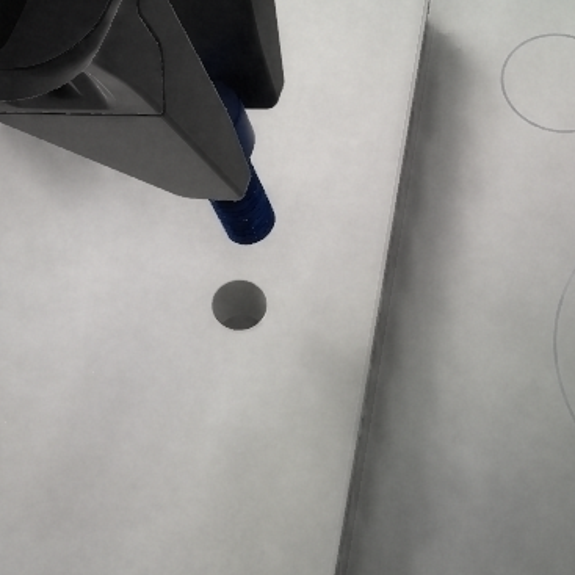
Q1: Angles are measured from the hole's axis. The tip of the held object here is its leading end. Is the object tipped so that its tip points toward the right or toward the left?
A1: Its tip points toward the right.

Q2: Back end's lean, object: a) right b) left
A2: b

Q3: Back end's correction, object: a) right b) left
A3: a

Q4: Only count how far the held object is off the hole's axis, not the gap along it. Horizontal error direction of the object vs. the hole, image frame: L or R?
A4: R

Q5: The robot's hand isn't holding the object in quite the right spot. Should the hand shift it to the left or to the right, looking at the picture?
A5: It should shift it to the left.

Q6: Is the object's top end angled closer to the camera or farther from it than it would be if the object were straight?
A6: It's angled farther from the camera.

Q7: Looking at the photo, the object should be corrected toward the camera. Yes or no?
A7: Yes

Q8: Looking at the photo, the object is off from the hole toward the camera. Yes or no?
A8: No
